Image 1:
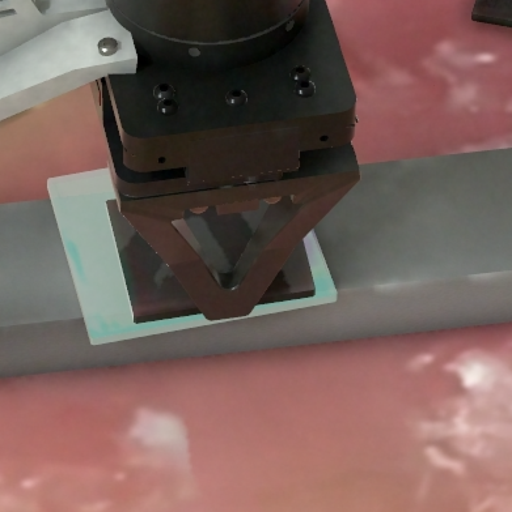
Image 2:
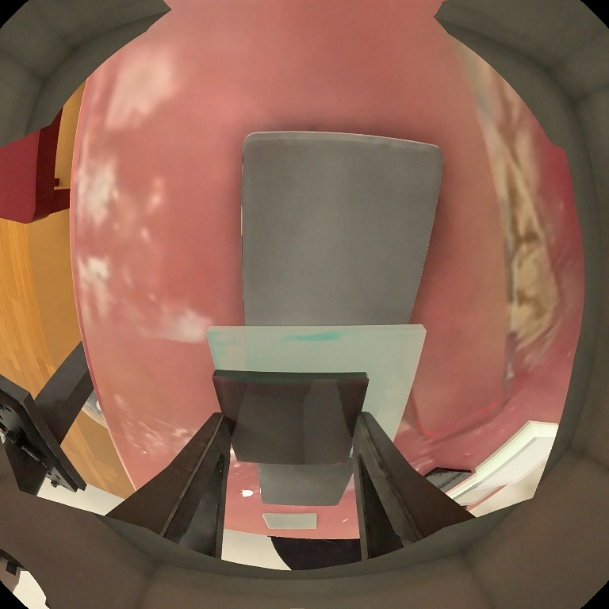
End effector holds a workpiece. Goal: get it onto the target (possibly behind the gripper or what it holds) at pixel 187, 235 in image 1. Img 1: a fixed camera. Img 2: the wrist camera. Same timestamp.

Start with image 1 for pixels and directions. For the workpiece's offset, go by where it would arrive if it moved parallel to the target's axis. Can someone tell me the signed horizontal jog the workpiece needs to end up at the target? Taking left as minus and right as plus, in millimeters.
-7 mm

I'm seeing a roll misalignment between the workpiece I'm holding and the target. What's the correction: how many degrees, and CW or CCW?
2.5° CCW

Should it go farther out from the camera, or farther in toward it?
Farther out from the camera, 9 mm.

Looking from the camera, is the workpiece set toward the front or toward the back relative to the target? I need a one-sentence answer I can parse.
It is set toward the front.
